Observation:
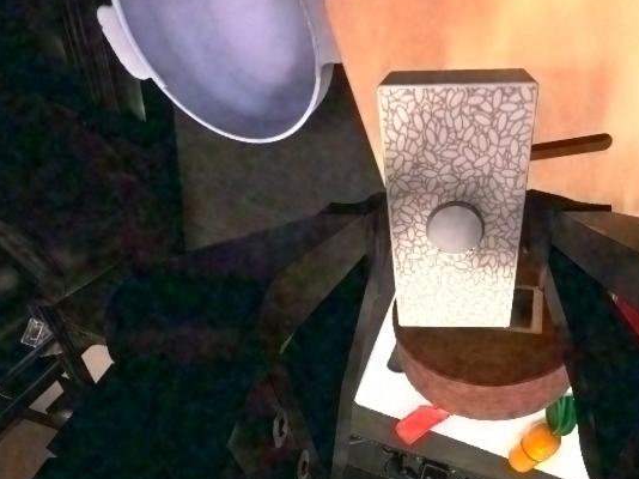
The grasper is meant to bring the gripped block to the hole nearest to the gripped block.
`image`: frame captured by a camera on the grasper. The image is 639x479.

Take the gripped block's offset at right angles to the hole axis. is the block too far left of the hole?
yes
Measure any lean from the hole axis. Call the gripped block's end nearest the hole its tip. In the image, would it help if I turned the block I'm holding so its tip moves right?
Yes
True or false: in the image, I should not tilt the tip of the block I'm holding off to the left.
True
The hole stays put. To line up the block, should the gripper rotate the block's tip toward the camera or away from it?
Rotate the tip 6° away from the camera.
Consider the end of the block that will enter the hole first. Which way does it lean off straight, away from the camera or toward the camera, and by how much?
Toward the camera, 6°
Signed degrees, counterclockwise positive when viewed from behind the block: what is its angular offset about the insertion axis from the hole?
+10
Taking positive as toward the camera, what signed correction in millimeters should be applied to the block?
-23.8 mm
